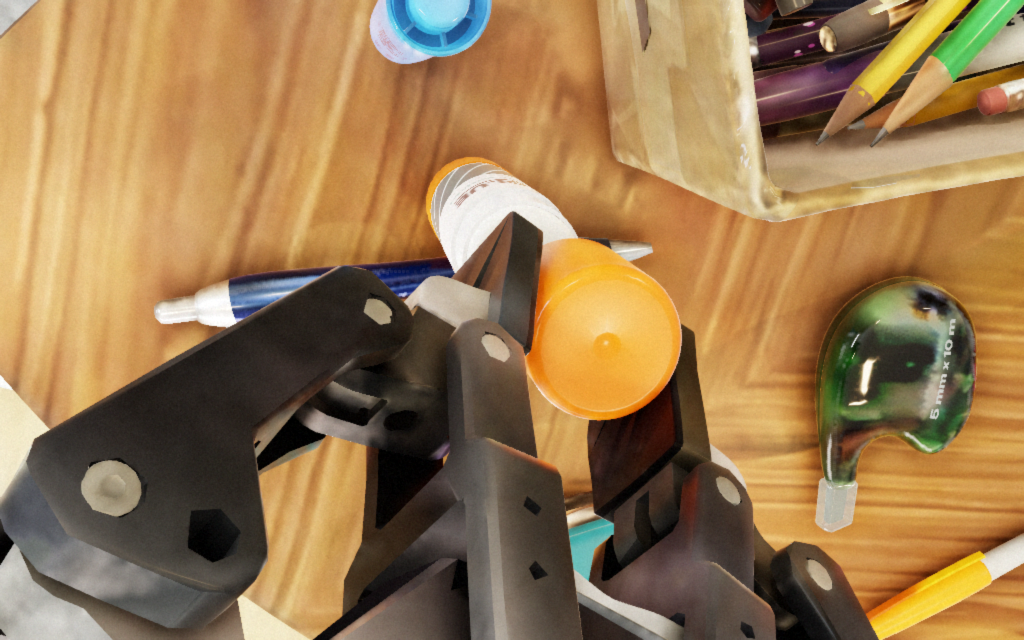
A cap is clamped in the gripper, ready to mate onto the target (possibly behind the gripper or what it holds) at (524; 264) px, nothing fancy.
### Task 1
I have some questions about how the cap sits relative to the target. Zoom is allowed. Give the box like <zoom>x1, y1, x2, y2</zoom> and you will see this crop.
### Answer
<zoom>400, 120, 700, 420</zoom>
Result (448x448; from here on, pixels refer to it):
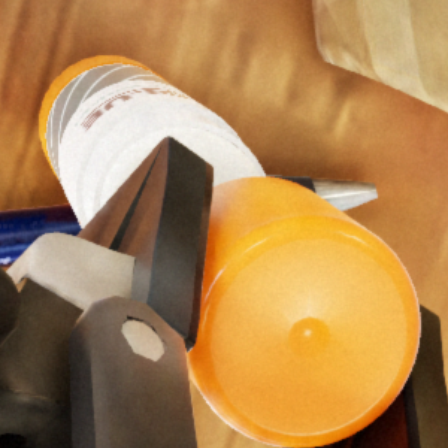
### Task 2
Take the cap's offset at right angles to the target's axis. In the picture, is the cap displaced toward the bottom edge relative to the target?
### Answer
Yes
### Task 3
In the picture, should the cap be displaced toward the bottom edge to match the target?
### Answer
No
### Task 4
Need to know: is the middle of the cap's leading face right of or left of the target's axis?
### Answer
right
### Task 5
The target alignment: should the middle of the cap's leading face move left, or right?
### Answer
left
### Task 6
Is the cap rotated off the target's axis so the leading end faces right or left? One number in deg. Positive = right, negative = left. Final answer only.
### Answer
-3
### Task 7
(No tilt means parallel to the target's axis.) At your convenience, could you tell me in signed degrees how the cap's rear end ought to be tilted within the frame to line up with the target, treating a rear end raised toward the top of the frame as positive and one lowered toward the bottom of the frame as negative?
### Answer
+2°
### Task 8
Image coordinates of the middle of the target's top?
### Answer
(185, 216)
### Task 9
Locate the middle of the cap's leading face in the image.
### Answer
(254, 282)
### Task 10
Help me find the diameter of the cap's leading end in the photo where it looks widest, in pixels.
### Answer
214 px
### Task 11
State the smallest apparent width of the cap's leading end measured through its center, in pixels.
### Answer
202 px
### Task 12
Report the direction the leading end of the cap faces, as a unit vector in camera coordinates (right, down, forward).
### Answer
[-0.21, -0.27, 0.94]
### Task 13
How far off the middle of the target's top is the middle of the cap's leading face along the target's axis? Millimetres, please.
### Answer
Unclear when looking along the axis: probably 0 to 16 mm. A look from the side would settle it.
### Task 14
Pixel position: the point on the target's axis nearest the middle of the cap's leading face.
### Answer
(200, 233)
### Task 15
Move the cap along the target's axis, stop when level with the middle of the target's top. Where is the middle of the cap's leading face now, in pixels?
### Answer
(236, 262)
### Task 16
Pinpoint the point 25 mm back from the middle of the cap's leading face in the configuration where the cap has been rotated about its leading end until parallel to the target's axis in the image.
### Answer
(300, 334)
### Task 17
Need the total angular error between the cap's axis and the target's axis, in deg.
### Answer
4°
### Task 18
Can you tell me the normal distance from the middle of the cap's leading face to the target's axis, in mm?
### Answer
9.5 mm
